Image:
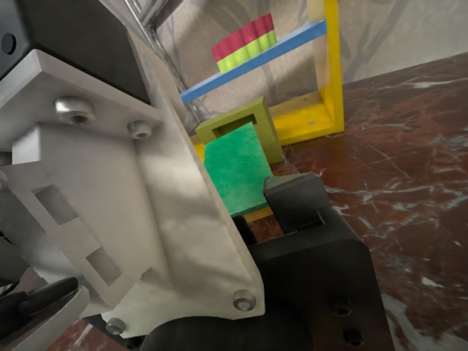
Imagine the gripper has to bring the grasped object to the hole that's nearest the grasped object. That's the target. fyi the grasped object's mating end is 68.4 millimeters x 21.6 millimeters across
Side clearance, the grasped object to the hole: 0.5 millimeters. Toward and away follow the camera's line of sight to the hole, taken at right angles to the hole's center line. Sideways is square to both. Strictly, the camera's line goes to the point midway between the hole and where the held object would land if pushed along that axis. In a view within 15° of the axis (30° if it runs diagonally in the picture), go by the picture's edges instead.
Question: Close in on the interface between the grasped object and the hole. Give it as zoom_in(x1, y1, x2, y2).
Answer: zoom_in(130, 110, 300, 280)
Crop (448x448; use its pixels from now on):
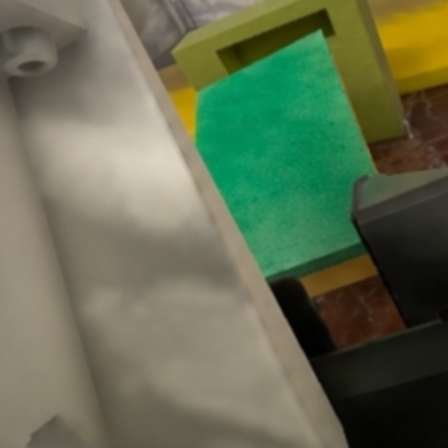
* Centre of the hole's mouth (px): (275, 48)
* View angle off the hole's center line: 28.8 degrees
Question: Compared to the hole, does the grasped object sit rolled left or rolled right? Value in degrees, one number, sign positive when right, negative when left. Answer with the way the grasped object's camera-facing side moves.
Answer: 0.0
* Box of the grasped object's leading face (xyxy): [196, 28, 336, 120]
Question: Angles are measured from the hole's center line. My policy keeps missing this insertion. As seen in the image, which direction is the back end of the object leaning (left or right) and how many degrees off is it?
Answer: Right, 19.1 degrees
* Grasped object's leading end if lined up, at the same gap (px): (261, 78)
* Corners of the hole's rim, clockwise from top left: (215, 51), (325, 7), (340, 46), (233, 83)
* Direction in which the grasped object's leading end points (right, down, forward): [-0.11, -0.71, 0.70]
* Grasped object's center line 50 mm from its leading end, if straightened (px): (237, 136)
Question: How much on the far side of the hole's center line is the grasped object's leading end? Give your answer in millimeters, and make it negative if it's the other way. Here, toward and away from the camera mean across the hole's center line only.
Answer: -1.6
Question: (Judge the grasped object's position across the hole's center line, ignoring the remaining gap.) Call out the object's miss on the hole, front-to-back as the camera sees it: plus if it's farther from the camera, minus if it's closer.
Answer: -1.6 mm
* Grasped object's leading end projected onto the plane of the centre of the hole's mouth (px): (280, 48)
